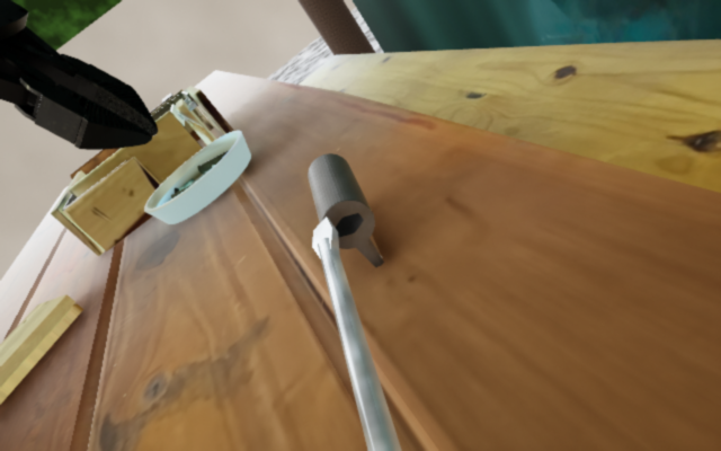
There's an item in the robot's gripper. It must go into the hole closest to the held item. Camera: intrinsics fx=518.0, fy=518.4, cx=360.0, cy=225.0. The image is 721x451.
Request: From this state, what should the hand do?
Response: Shift the item 9 mm right and 4 mm farther from the camera. Then push it straight in.
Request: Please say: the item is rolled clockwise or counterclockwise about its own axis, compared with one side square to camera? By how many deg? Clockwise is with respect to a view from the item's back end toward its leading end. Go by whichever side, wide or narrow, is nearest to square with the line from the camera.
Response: 33° counterclockwise
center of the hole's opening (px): (348, 225)
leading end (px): (320, 224)
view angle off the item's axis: 26°
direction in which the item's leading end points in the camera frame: [-0.19, -0.42, 0.89]
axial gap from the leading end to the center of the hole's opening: 2 mm
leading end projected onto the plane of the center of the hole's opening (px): (320, 222)
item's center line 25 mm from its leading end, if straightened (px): (329, 258)
